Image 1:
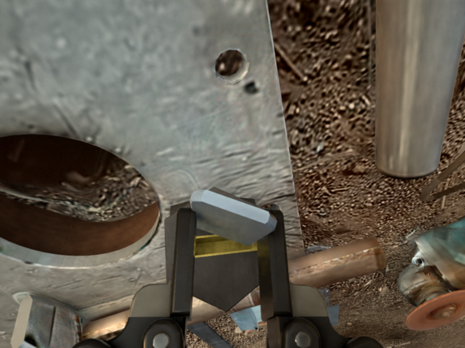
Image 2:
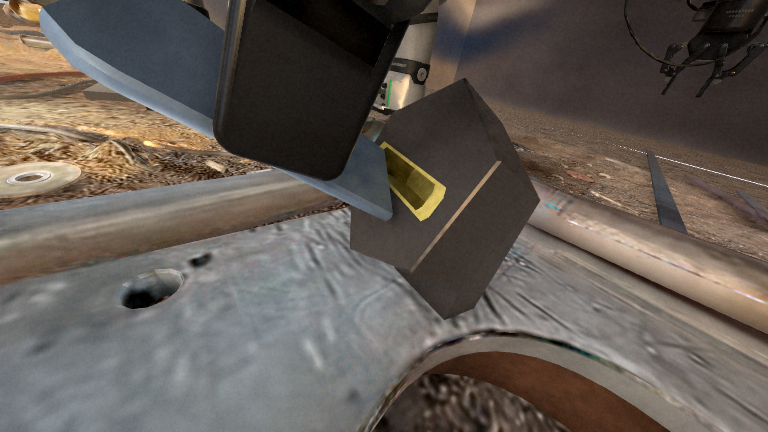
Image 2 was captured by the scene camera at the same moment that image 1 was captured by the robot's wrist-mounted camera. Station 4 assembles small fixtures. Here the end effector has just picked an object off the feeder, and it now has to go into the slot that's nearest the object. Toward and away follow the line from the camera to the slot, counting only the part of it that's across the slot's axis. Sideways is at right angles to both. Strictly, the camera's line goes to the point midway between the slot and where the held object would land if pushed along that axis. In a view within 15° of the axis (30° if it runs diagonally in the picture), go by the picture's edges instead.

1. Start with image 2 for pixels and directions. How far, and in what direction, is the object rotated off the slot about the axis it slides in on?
25 degrees clockwise
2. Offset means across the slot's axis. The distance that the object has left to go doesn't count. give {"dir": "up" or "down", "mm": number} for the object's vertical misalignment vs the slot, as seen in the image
{"dir": "down", "mm": 5}
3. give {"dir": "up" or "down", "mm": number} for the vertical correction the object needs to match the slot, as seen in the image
{"dir": "up", "mm": 5}
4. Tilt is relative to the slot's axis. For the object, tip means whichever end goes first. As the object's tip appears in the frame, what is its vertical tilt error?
Tip tilted down
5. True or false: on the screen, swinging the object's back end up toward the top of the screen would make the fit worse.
True
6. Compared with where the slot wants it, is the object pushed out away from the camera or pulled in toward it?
Pushed out
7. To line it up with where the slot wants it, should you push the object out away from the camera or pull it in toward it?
Pull in
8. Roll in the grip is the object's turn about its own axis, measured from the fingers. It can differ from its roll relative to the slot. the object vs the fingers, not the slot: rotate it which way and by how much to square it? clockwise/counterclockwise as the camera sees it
counterclockwise, 18°
